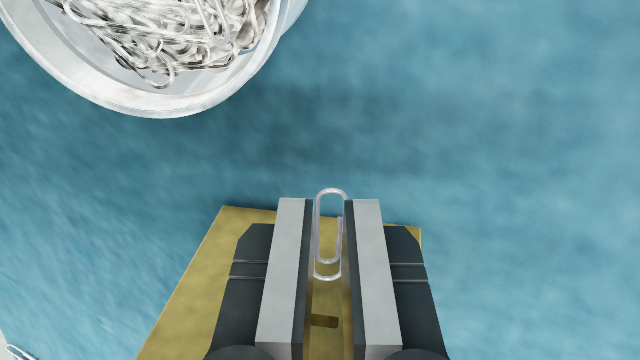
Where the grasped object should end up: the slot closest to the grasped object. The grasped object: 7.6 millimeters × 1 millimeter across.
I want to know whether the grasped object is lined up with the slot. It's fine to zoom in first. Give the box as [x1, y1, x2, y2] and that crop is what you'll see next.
[230, 160, 430, 360]
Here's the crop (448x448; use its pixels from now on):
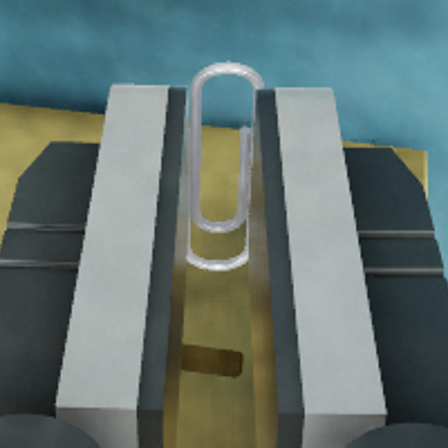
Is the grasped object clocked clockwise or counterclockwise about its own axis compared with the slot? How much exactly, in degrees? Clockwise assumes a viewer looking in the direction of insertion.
counterclockwise, 9°
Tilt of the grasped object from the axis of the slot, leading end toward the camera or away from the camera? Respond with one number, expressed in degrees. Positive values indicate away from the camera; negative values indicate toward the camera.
10
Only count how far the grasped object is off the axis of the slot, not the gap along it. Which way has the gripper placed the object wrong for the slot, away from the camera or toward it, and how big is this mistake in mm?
Away from the camera, 1.6 mm.
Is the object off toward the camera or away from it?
away
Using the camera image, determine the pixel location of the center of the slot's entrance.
[196, 358]
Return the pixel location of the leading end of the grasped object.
[217, 268]
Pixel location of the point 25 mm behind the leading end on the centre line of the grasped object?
[221, 96]
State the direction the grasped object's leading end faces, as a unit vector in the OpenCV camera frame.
[-0.01, 0.74, 0.67]
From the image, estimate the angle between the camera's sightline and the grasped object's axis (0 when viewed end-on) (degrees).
37°
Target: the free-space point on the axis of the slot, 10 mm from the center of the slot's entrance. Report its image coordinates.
[197, 290]
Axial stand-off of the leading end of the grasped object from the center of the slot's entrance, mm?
11.7 mm
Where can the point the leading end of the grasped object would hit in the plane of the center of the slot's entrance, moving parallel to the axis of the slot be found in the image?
[214, 348]
